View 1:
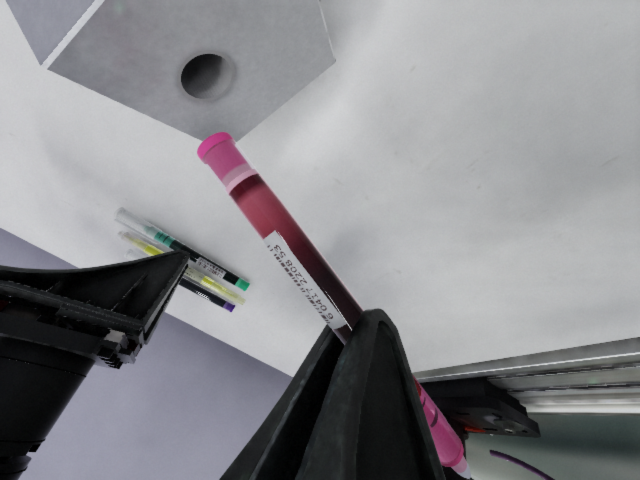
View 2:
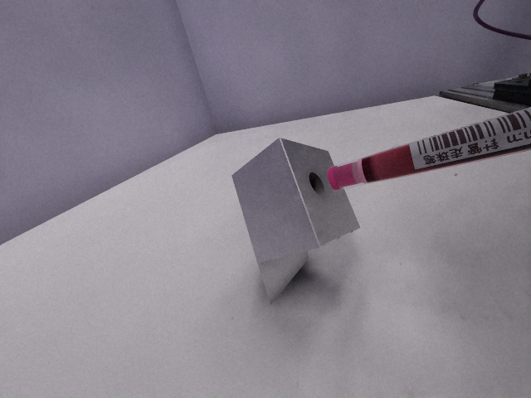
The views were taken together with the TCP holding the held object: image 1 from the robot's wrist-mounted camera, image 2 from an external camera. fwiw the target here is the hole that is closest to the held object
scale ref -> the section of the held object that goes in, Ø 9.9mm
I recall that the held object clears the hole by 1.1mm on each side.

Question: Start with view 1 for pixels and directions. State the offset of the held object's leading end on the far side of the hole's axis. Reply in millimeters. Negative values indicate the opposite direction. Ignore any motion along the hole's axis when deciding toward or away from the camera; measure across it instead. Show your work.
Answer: View 1: leading end at (212, 143), hole at (207, 78)
View 2: leading end at (332, 179), hole at (316, 183)
Let g be the gap along the axis, d the offset away from view 1's camera, and s the offset to the right in view 1
s ≈ -6.9 mm
In view 1 it looks 12.0 mm out along the axis: 0.74 g + 0.67 d + 0.04 s = 12.0
In view 2 it looks 6.1 mm out along the axis: 0.9 g - 0.24 d + 0.36 s = 6.1
Solving: g = 11.1 mm, d = 6.0 mm
Answer: +6.0
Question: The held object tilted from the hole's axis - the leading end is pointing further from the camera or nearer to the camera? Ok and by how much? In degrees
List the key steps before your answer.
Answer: If it were straight, the held object would be seen about 57° from end-on
It's seen about 67° from end-on
Its back end leans 67 - 57 = 10° further from the camera, so its leading end points nearer to the camera
Answer: Nearer, 10°
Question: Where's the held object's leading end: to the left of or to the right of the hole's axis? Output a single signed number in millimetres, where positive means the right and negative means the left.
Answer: -6.9
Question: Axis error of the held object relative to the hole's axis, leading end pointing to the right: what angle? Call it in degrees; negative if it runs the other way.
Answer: -7
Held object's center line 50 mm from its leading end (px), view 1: (329, 295)
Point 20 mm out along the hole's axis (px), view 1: (249, 148)
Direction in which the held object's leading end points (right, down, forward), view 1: [-0.60, -0.79, -0.11]
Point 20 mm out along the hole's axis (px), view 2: (357, 163)
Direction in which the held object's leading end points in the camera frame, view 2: [-0.76, 0.18, 0.63]
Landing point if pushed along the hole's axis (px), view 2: (309, 189)
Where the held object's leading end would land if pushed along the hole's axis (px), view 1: (192, 107)
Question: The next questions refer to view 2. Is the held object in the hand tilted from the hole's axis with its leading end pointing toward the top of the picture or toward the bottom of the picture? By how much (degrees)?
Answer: Up, 12°
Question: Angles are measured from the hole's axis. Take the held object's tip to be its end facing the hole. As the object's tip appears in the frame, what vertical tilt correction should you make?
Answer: Tip tilted down
